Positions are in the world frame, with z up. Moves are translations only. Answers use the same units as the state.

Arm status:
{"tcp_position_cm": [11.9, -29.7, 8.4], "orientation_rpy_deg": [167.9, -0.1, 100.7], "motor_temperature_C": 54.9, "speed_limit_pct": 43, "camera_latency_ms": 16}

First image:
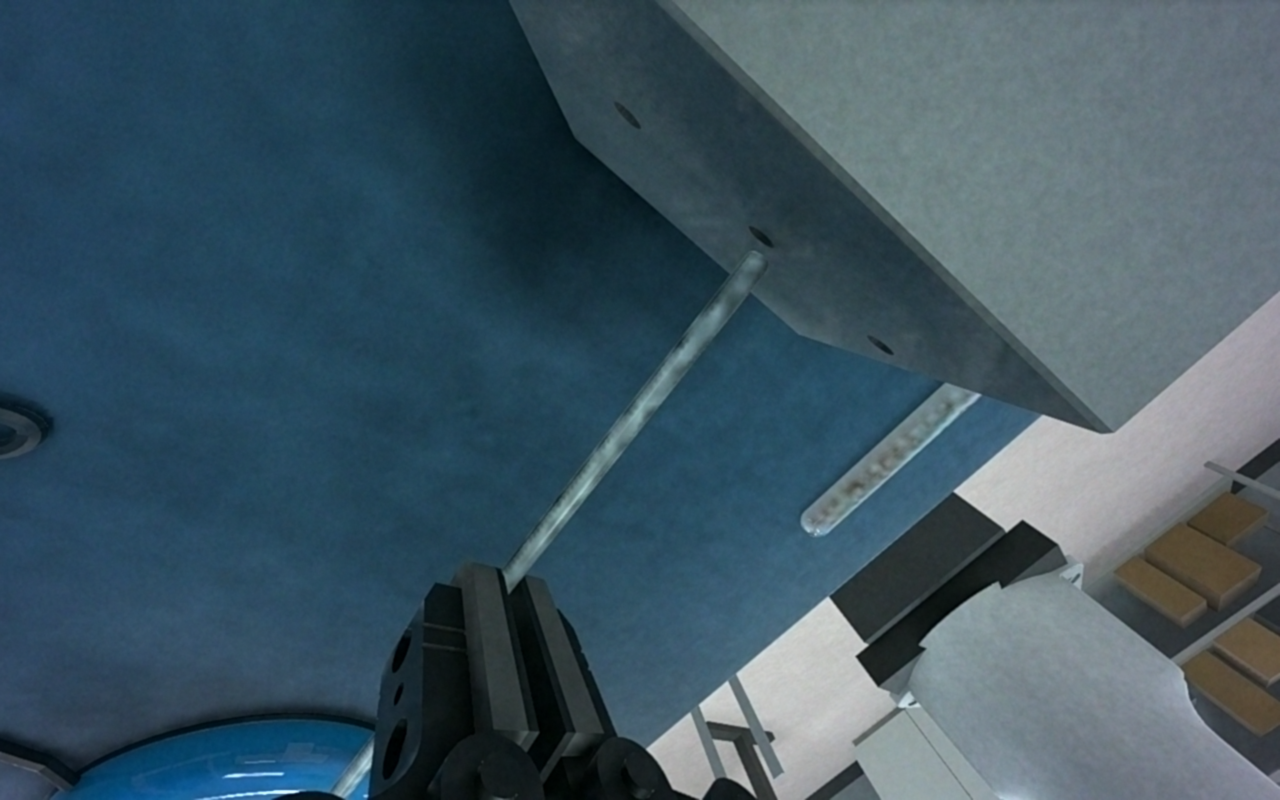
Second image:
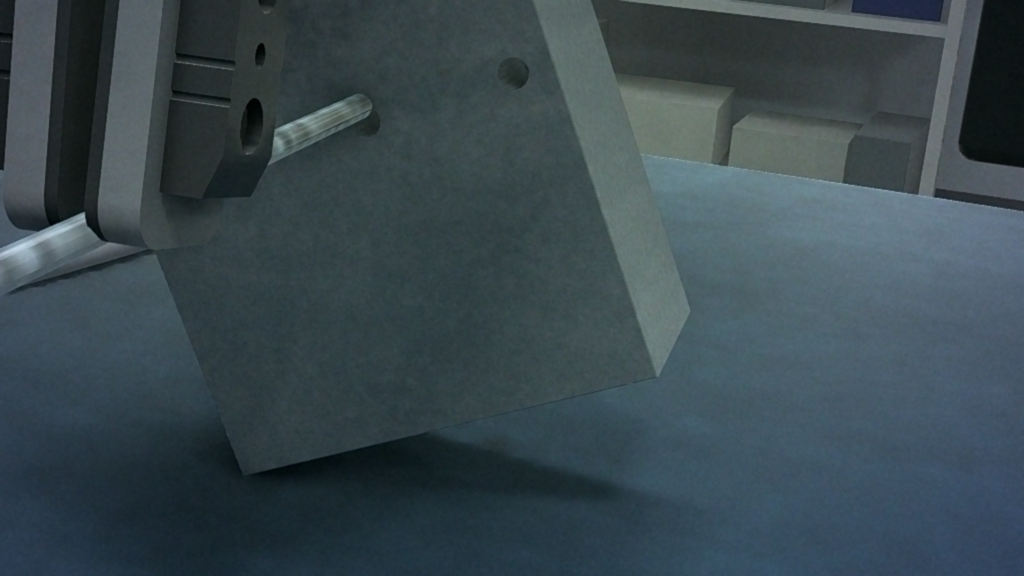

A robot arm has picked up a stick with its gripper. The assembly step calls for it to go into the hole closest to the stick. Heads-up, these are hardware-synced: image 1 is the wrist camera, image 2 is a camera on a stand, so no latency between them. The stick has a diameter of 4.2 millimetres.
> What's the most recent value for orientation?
[167.9, -0.1, 100.7]
